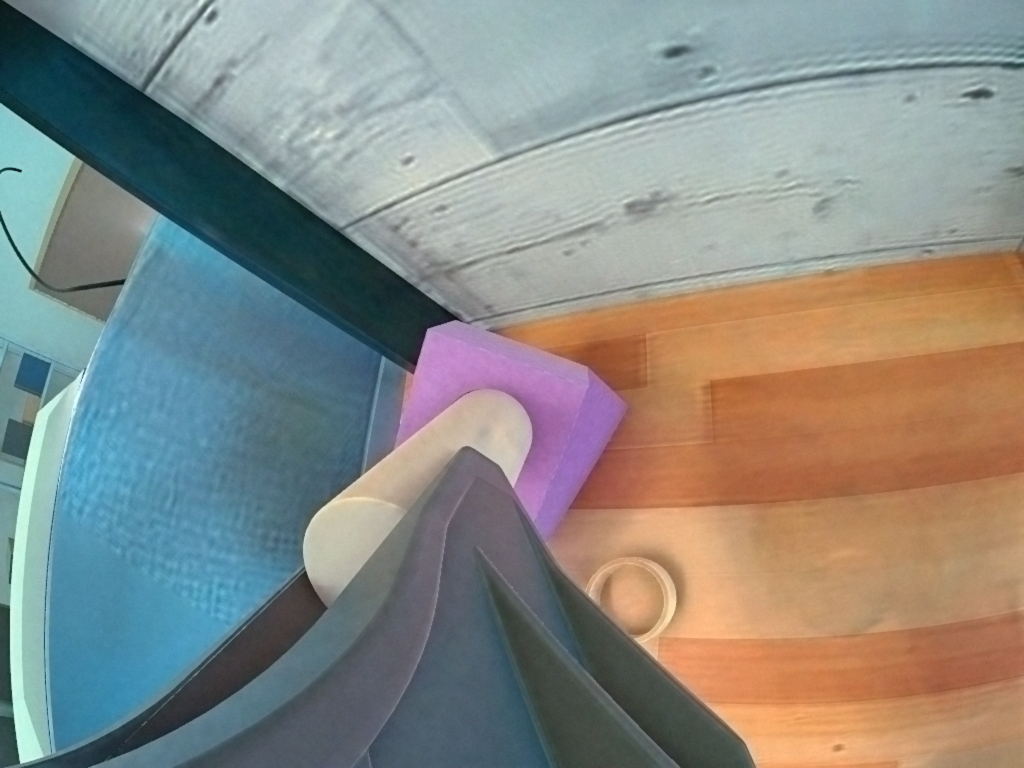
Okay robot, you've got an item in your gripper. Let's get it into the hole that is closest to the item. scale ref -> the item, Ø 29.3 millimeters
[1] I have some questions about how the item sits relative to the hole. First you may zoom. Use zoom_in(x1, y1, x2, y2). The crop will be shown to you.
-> zoom_in(430, 350, 630, 550)
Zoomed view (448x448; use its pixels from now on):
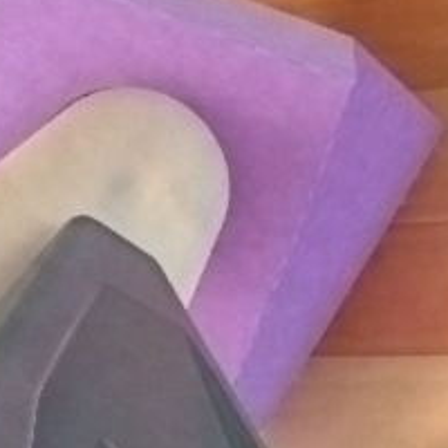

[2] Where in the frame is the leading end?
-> x=131, y=183

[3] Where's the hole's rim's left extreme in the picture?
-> x=28, y=181

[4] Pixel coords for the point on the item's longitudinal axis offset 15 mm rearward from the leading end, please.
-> x=109, y=213

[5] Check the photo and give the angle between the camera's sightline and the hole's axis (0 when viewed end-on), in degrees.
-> 21°

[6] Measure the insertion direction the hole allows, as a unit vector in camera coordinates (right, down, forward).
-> [0.14, -0.20, 0.97]

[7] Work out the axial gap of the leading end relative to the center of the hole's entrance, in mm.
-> 2.0 mm

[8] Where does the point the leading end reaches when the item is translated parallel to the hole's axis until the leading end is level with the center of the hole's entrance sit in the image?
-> x=134, y=179

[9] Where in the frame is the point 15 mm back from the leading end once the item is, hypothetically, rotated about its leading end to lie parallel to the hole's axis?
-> x=111, y=216

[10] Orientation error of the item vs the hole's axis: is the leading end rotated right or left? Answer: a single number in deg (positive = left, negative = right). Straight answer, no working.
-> -1

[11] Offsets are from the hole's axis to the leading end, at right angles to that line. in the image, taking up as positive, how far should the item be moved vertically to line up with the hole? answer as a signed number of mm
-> -1.1 mm
